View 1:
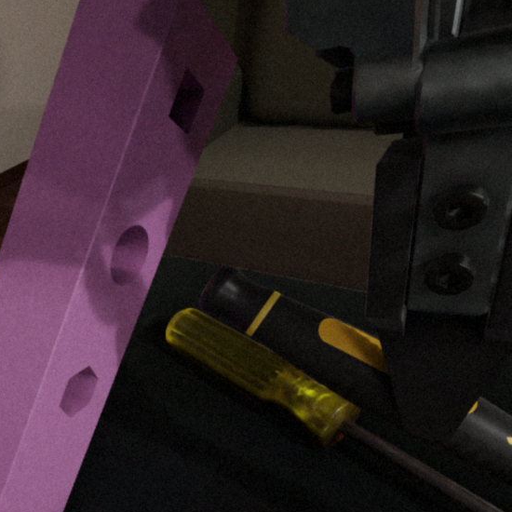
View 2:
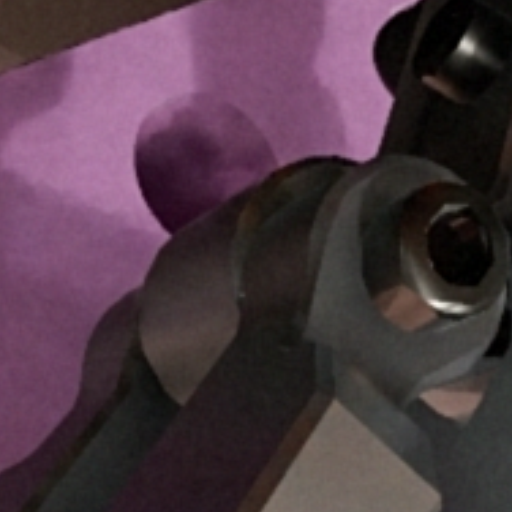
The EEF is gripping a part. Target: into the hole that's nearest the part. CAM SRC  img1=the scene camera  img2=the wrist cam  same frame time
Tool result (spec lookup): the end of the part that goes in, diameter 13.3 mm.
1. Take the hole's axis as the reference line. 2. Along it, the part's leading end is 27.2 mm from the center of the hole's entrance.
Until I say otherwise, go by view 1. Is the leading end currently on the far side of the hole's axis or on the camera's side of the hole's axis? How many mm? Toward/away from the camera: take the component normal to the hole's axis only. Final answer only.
camera's side, 3.9 mm
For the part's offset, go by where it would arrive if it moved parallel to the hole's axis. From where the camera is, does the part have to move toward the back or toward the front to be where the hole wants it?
back
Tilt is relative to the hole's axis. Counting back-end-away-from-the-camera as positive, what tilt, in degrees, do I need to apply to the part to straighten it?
-16 degrees
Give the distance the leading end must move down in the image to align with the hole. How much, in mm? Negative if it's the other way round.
-0.7
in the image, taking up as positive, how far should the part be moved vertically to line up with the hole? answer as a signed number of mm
+0.7 mm
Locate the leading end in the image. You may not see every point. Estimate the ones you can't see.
(209, 284)
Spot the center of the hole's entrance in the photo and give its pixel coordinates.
(130, 256)
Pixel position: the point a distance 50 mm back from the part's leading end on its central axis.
(419, 401)
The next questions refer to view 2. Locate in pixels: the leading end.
(416, 91)
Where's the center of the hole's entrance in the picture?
(211, 172)
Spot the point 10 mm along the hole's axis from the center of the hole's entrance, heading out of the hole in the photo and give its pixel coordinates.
(273, 133)
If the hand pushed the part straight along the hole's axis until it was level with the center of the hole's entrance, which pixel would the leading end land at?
(235, 201)
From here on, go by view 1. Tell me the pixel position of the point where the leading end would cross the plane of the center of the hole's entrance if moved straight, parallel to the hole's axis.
(122, 256)
